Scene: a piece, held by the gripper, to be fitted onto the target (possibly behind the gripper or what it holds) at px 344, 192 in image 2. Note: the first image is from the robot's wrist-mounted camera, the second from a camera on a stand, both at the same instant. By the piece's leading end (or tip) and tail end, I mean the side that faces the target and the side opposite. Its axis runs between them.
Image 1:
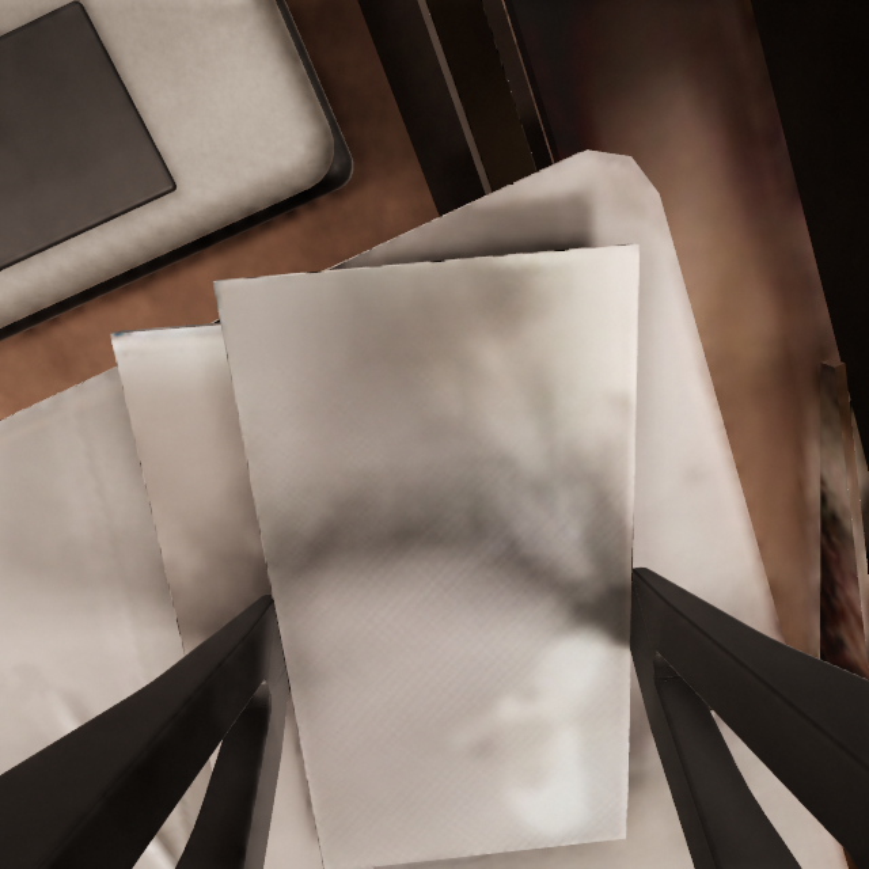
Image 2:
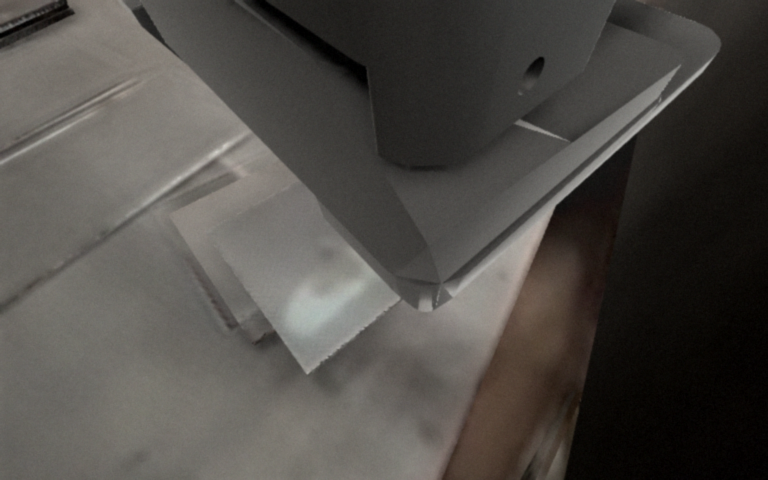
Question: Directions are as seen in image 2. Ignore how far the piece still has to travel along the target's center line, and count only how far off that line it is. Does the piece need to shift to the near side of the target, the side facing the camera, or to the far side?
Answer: far
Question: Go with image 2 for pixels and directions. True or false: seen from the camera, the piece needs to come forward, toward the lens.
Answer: False
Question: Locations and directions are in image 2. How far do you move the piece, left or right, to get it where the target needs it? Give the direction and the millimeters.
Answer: 17.6 mm left
